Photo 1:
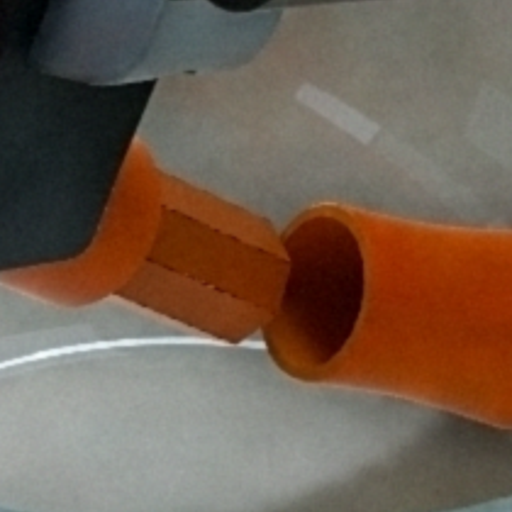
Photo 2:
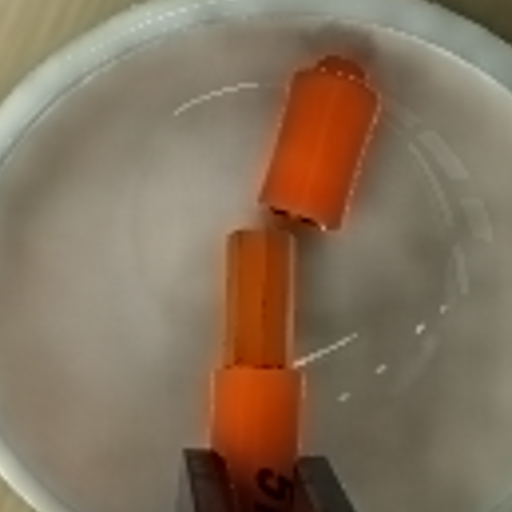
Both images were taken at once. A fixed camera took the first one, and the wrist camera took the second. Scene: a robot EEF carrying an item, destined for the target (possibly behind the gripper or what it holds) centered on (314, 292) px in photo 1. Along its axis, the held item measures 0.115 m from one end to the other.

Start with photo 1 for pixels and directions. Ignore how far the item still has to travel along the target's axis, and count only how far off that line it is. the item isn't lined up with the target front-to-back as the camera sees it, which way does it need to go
forward, toward the camera
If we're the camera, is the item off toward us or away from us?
away from us
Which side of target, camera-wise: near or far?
Far.
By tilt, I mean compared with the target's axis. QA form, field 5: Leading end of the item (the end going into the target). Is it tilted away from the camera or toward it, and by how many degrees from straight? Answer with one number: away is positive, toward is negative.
19°
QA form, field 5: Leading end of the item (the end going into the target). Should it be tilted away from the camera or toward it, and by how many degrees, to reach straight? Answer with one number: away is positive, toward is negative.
-19°
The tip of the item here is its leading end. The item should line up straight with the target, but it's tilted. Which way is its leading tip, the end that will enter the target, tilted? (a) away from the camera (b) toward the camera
a
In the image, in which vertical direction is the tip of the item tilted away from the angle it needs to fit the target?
Down
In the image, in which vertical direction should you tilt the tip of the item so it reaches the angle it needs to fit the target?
Up
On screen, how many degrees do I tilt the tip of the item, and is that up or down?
7°, up
